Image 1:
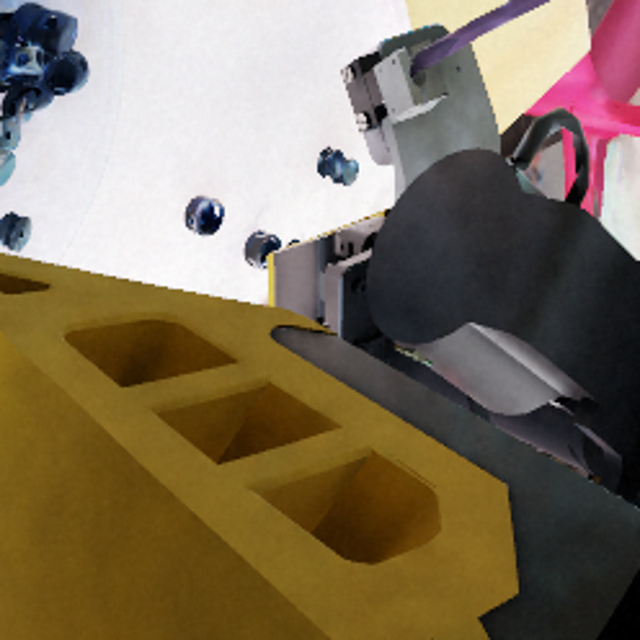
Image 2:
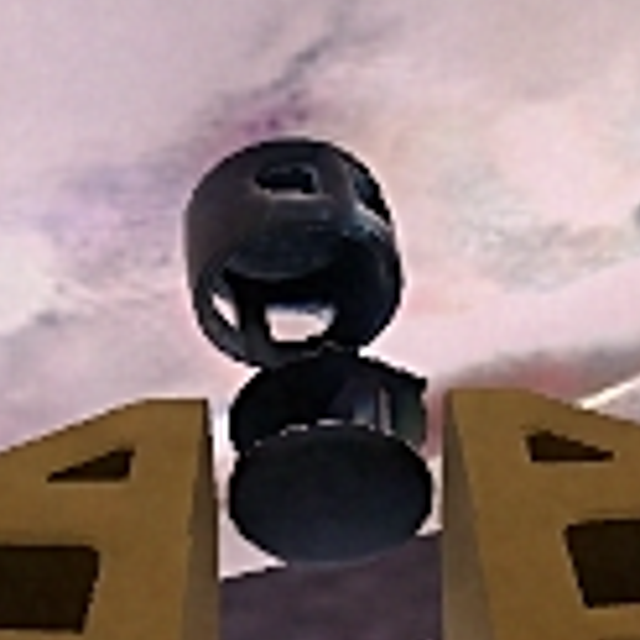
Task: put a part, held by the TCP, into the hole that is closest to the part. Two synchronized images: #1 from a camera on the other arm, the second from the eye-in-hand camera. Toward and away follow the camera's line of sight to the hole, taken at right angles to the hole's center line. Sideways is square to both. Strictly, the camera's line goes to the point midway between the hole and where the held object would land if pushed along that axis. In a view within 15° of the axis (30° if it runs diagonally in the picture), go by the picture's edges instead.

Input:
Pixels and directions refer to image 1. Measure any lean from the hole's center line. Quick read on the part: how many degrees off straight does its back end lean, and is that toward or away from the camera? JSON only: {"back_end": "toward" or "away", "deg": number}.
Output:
{"back_end": "toward", "deg": 6.6}
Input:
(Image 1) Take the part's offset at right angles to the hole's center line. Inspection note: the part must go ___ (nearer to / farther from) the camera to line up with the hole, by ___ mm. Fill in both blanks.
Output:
Farther from, 2 mm
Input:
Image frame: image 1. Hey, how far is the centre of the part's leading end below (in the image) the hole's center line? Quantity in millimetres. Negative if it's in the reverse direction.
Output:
-3
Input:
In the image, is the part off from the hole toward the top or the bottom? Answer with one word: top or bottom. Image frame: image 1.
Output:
top
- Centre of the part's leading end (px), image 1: (292, 253)
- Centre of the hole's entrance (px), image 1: (269, 252)
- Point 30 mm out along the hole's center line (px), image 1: (315, 268)
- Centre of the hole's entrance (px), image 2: (300, 300)
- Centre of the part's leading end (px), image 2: (327, 419)
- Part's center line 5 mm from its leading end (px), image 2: (329, 477)
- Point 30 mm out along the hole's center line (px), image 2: (370, 627)
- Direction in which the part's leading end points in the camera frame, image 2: [0.02, -0.50, 0.86]
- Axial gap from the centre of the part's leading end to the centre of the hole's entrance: 15 mm
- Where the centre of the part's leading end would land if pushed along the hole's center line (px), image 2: (295, 268)
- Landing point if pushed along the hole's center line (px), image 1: (269, 246)
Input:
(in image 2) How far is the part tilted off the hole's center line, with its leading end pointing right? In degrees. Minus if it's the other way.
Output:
7.5
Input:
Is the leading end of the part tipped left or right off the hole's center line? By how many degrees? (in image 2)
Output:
7.5° right
